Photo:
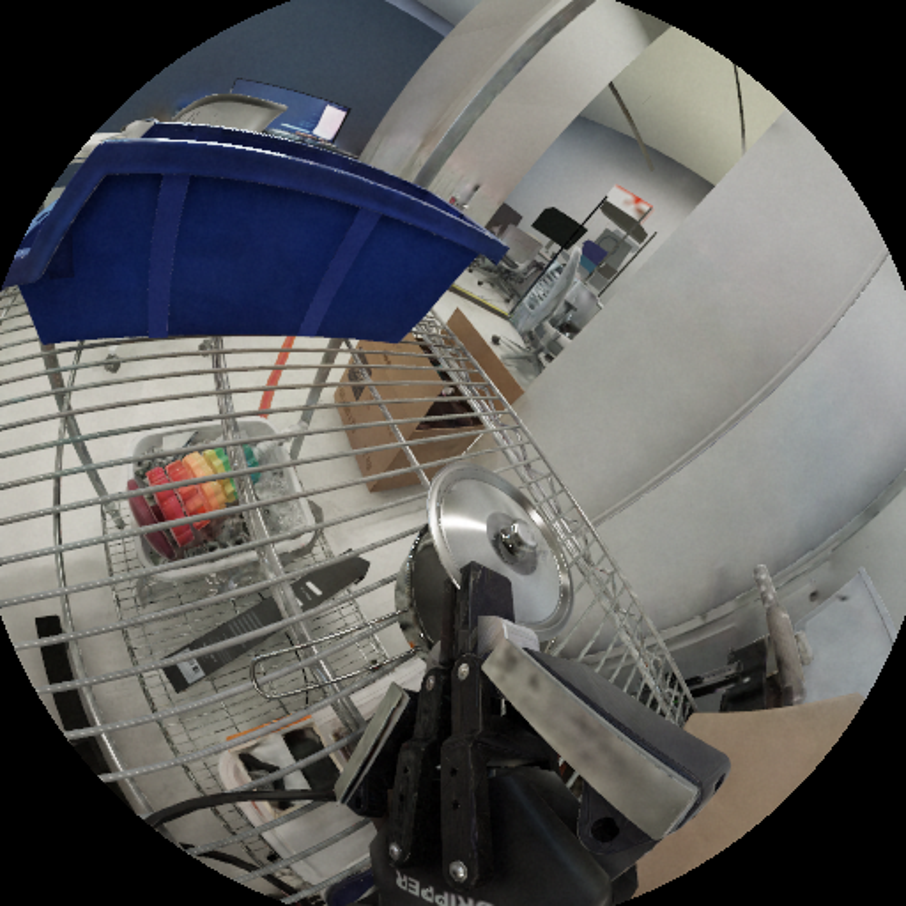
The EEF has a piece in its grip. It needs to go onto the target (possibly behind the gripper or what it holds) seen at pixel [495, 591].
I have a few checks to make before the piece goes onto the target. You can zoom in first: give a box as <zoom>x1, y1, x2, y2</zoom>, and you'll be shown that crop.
<zoom>260, 370, 670, 780</zoom>
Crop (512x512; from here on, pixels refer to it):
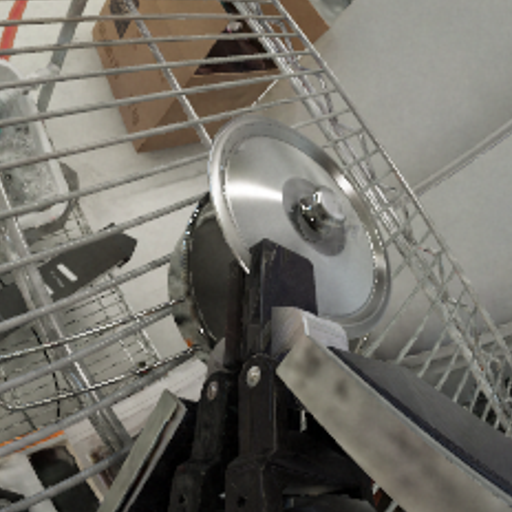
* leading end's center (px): (307, 221)
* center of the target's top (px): (293, 276)
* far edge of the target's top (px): (355, 237)
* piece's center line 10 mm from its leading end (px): (326, 208)
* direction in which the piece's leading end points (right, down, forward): [-0.62, 0.63, 0.47]
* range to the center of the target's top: 17.5 cm
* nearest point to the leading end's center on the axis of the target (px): (326, 260)
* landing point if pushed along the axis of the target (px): (277, 239)
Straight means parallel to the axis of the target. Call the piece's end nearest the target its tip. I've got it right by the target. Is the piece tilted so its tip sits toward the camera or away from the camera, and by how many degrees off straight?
Tip toward the camera, 10°
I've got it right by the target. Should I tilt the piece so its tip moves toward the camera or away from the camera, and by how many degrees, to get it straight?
Tip away from the camera, 10°
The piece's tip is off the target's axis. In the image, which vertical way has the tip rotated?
Down
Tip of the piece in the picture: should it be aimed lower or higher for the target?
higher
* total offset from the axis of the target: 17.1 mm
